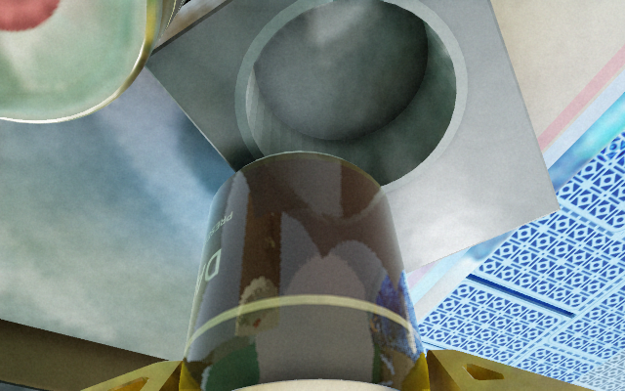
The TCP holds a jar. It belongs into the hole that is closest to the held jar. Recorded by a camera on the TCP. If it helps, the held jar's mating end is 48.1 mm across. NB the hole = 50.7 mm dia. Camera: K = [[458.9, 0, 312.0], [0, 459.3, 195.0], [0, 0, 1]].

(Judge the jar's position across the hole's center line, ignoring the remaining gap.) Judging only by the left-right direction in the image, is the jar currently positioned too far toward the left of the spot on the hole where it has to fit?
Yes
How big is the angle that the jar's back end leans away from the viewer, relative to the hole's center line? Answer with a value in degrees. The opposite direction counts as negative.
6
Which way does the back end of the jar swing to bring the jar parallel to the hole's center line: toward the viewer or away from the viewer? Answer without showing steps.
Toward
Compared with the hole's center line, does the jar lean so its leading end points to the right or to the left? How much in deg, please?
0°
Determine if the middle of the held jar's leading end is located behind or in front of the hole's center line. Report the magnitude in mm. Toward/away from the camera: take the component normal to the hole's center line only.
Behind, 28 mm
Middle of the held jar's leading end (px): (300, 214)
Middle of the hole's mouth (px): (351, 108)
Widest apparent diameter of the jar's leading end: 168 px
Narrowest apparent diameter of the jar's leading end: 118 px
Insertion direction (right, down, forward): [-0.04, -0.61, 0.79]
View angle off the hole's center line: 28°
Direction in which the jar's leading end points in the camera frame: [-0.04, -0.68, 0.73]
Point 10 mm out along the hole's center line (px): (355, 129)
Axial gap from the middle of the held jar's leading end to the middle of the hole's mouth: 4 mm
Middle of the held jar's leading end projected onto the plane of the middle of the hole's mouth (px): (299, 204)
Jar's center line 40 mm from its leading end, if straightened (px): (303, 340)
